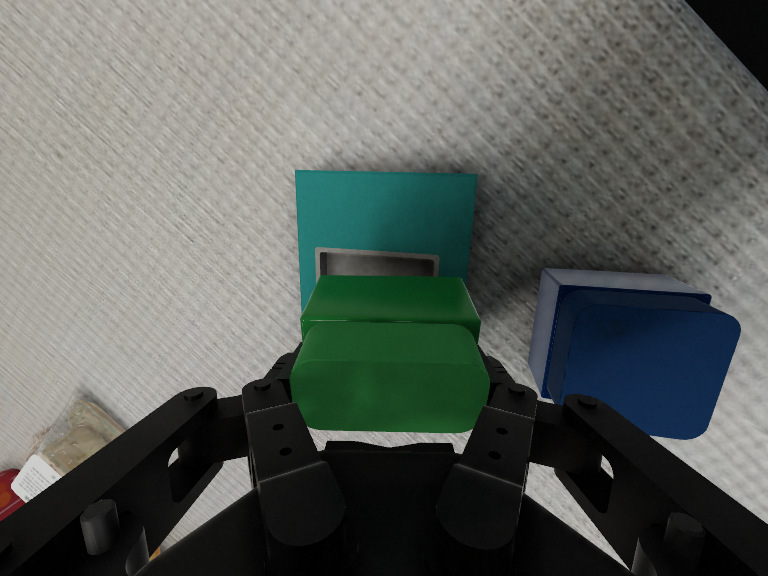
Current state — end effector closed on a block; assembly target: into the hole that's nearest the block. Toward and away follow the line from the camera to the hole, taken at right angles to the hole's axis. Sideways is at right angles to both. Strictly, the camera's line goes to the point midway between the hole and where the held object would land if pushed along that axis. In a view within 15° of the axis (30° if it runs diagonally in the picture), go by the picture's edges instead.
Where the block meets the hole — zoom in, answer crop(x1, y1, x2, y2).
crop(290, 190, 600, 500)
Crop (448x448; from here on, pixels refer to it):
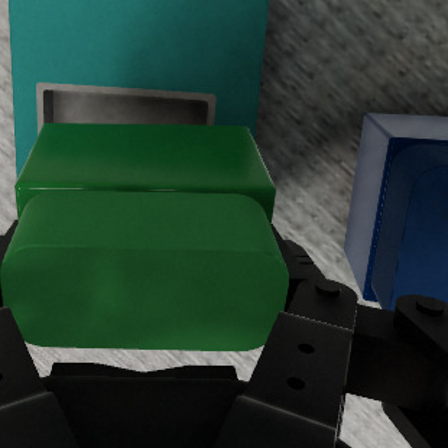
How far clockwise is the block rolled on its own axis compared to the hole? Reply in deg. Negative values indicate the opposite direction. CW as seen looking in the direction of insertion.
0
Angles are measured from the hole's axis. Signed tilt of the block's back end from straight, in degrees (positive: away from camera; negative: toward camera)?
+3°
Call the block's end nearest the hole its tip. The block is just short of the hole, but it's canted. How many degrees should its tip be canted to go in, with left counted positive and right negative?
-13°
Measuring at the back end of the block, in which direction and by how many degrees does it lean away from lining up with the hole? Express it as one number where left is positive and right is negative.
-13°
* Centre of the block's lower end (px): (143, 211)
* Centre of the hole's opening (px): (121, 174)
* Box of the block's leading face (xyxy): [41, 122, 249, 287]
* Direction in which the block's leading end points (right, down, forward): [0.02, -0.42, 0.91]
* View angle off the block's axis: 33°
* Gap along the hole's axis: 31.5 mm
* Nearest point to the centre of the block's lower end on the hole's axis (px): (99, 206)
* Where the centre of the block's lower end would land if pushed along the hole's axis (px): (158, 178)
